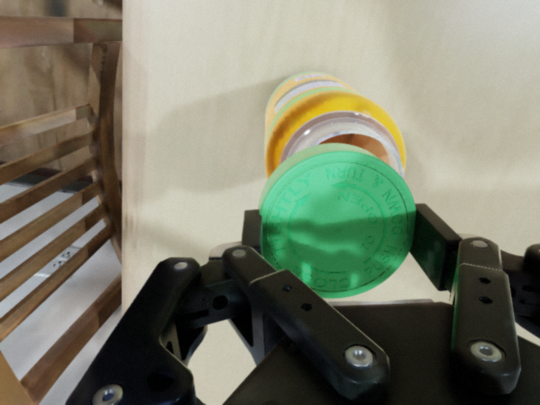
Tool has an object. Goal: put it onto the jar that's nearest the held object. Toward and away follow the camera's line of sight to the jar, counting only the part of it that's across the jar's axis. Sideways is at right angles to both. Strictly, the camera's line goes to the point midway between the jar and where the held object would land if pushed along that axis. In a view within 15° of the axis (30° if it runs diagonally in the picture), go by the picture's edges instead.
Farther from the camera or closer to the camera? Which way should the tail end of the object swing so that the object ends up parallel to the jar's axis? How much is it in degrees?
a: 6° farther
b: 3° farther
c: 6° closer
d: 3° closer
a
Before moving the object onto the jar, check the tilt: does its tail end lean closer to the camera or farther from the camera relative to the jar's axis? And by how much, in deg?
Closer, 6°
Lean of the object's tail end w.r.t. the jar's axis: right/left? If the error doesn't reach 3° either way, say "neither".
Right
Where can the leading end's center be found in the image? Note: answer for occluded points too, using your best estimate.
[329, 215]
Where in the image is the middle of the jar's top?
[347, 186]
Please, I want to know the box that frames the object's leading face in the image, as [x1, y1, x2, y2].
[257, 143, 401, 278]
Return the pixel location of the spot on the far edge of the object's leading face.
[354, 273]
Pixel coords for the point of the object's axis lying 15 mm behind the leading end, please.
[335, 227]
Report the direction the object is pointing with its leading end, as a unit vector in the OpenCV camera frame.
[-0.02, -0.32, 0.95]
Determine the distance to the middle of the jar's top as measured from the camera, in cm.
19.9 cm
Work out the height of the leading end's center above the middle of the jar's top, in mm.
25.4 mm
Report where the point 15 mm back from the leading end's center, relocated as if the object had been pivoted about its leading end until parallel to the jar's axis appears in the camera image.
[334, 230]
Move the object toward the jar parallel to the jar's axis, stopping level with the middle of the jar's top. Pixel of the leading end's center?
[323, 194]
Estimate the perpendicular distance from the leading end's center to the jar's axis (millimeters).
13.5 mm
